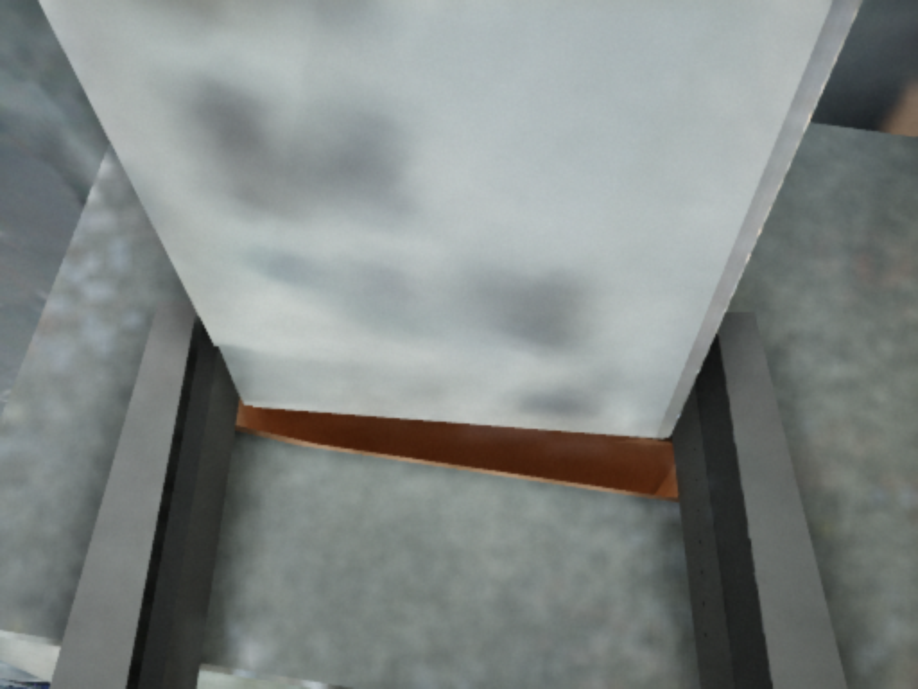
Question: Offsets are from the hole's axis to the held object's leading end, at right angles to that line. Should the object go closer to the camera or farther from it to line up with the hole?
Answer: Closer
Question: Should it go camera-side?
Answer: Yes.
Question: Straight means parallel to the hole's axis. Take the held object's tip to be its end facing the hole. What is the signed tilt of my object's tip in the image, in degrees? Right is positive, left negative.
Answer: 3°
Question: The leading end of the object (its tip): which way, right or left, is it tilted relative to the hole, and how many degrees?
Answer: Right, 3°
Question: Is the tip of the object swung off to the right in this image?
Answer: Yes.
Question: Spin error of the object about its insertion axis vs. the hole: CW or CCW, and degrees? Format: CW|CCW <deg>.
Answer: CCW 3
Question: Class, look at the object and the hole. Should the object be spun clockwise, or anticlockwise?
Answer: clockwise
